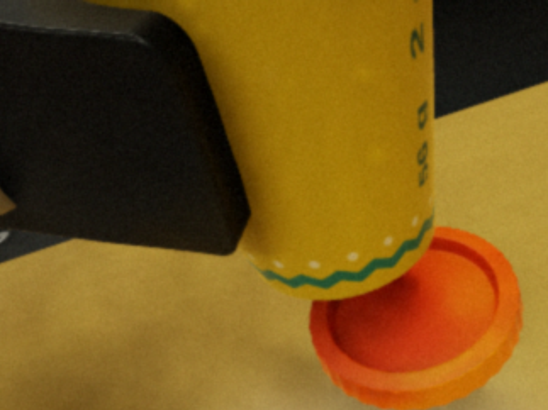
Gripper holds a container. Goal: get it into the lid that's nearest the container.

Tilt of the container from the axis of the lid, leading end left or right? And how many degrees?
Left, 3°
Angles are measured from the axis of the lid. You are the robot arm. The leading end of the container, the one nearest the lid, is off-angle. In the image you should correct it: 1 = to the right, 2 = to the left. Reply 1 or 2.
1
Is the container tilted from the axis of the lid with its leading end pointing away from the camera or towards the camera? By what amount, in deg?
0°
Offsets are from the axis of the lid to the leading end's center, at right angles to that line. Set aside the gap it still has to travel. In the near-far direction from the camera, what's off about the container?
It's too far from the camera.
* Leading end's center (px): [345, 233]
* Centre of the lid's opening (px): [409, 294]
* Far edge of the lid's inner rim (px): [388, 242]
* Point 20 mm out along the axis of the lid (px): [388, 224]
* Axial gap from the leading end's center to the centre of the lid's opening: 18.9 mm
